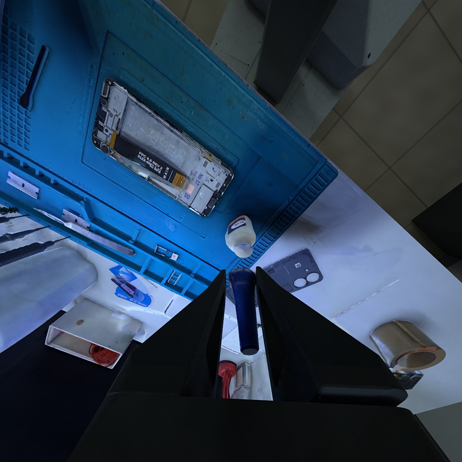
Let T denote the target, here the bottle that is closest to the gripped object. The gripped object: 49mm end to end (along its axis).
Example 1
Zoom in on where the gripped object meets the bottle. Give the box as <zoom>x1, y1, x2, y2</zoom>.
<zoom>140, 230, 320, 410</zoom>
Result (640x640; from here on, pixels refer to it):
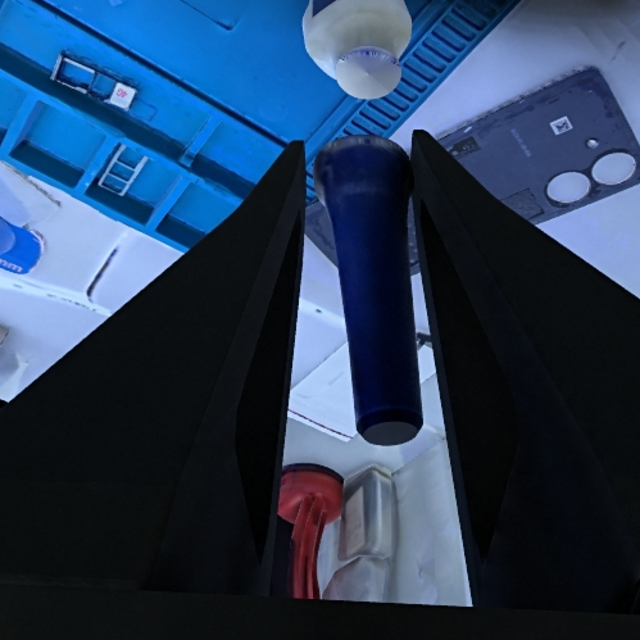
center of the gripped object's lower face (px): [361, 166]
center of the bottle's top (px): [367, 73]
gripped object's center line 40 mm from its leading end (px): [385, 364]
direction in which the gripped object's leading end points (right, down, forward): [-0.02, -0.48, 0.88]
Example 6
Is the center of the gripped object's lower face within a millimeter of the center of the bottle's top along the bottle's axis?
no
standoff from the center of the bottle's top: 23.9 mm
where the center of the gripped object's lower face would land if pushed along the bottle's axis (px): [359, 106]
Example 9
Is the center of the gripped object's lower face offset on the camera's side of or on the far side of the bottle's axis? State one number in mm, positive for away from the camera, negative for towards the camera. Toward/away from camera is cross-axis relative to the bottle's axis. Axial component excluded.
10.4
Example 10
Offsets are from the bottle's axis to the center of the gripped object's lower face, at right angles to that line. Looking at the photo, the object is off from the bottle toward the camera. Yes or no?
No
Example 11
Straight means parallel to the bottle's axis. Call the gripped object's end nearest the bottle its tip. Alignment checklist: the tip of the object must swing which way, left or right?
right
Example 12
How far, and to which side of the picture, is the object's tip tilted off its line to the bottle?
3.5° to the left
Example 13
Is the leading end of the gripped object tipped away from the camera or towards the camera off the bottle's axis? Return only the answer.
towards
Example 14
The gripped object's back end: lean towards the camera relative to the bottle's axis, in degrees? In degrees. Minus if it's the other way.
-6.5
